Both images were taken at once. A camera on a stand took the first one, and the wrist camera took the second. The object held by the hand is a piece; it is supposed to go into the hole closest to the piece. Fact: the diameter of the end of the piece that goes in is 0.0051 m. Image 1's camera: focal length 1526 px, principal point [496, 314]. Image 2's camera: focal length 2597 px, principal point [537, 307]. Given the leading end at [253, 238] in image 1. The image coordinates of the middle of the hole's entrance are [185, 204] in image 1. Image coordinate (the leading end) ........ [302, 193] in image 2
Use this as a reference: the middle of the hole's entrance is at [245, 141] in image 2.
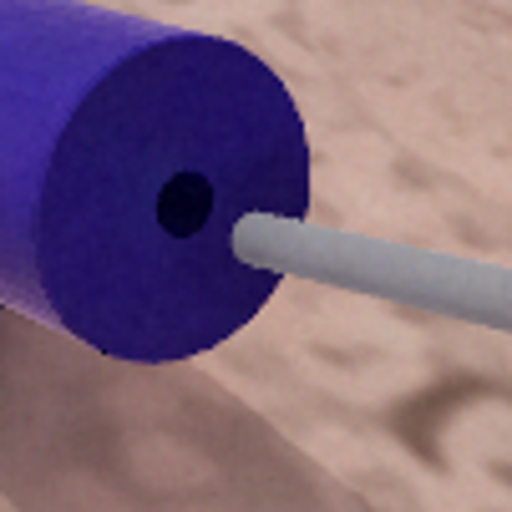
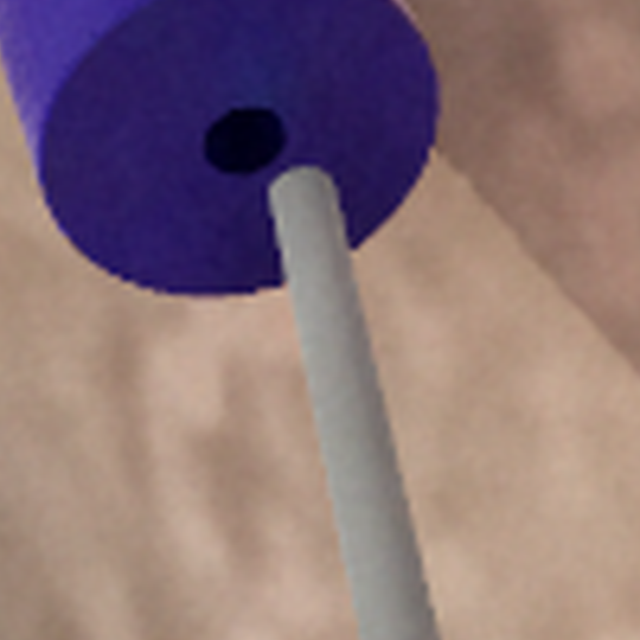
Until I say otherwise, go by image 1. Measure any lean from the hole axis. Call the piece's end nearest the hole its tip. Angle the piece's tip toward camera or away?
toward

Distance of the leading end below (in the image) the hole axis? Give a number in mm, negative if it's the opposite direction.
1

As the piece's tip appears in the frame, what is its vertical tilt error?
Tip tilted down

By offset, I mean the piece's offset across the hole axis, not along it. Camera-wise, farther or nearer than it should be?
Farther

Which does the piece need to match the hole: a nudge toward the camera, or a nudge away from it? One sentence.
It needs a nudge toward the camera.
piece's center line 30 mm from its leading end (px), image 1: [465, 289]
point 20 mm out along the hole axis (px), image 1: [320, 254]
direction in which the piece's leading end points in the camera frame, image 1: [-0.70, -0.18, 0.70]
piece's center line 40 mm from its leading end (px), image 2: [380, 548]
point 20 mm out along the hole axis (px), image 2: [308, 297]
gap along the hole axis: 8 mm
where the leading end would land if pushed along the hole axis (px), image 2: [277, 133]
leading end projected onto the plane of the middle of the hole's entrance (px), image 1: [201, 218]

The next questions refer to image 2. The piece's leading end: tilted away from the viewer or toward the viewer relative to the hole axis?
away
